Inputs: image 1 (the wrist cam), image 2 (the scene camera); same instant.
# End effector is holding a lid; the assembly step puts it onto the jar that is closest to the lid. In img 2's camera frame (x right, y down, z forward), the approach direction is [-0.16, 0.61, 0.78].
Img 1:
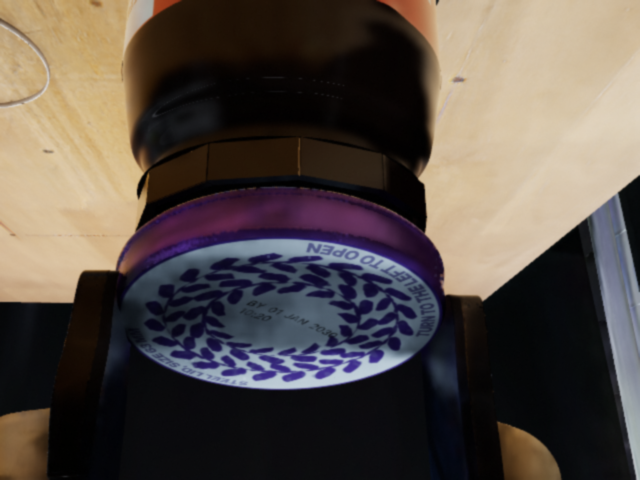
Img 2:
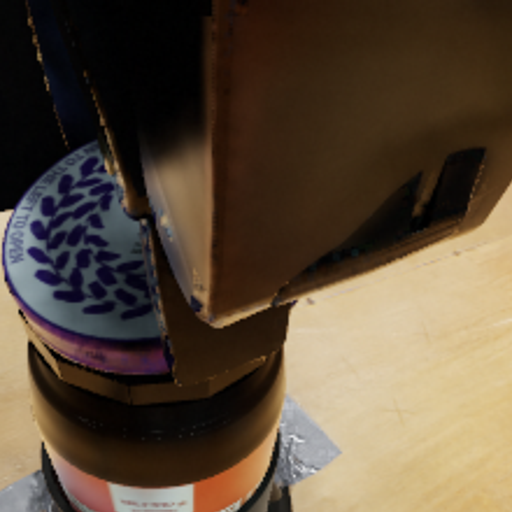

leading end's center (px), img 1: [282, 289]
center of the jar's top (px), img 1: [283, 239]
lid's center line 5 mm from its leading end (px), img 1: [282, 310]
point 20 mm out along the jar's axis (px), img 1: [282, 333]
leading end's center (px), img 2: [170, 245]
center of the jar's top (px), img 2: [159, 282]
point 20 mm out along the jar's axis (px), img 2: [154, 209]
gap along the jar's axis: 10.0 mm
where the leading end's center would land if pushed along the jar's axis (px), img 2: [171, 279]
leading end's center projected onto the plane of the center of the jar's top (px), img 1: [283, 244]
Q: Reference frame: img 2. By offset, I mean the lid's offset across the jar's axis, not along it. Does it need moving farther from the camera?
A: No.
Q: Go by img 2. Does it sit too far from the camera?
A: Yes.
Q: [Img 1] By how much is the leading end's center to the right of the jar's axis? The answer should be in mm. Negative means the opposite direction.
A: -0.1
